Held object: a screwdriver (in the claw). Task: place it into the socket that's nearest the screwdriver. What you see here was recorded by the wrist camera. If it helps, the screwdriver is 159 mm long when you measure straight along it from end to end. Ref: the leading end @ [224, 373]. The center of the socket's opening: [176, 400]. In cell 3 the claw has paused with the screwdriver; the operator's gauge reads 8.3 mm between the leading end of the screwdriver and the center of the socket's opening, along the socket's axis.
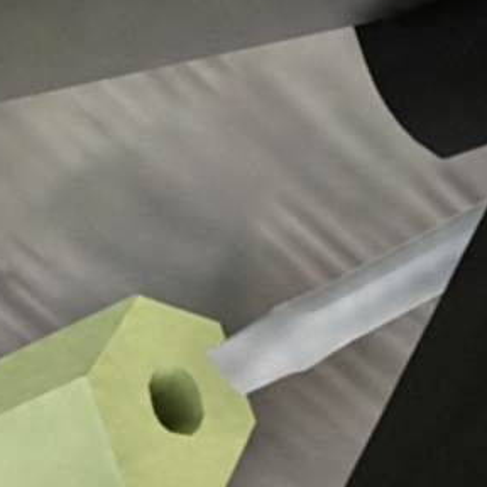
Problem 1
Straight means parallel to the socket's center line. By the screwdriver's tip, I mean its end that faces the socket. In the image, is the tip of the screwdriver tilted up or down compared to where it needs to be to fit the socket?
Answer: down
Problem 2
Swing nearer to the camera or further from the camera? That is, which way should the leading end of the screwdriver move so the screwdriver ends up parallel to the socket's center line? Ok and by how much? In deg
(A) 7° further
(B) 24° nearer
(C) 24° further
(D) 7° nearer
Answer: A
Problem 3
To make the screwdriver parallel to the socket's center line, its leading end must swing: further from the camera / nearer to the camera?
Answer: Further
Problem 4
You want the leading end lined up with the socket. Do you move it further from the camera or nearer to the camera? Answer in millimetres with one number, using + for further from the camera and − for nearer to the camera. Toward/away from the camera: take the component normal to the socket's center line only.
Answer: 3.5
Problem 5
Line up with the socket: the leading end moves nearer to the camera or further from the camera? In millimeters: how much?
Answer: 3.5 mm further
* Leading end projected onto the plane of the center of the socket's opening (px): [150, 407]
